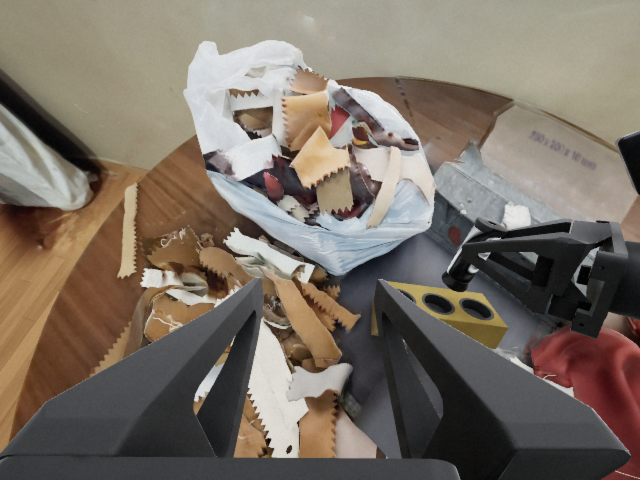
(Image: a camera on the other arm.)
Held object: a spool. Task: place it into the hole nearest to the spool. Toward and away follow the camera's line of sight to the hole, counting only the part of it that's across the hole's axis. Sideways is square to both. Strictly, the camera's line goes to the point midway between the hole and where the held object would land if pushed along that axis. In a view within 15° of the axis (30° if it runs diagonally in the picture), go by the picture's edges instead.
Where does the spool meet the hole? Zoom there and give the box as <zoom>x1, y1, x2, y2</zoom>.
<zoom>390, 170, 550, 330</zoom>
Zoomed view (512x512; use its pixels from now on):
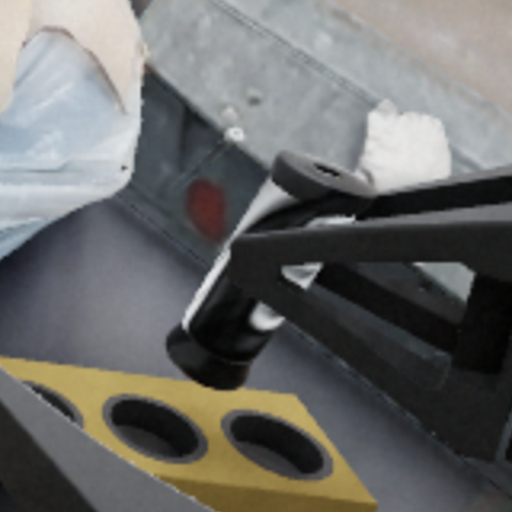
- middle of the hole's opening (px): (153, 427)
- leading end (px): (202, 364)
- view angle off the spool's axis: 59°
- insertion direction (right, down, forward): [-0.09, 0.88, 0.46]
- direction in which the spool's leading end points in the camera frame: [-0.19, 0.82, 0.54]
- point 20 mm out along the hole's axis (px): (169, 385)
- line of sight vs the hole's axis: 56°
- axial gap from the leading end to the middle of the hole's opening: 31.0 mm
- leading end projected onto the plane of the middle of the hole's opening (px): (174, 429)
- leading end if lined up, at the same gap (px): (179, 361)
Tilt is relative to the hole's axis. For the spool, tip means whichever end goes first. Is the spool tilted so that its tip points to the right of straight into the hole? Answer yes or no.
no
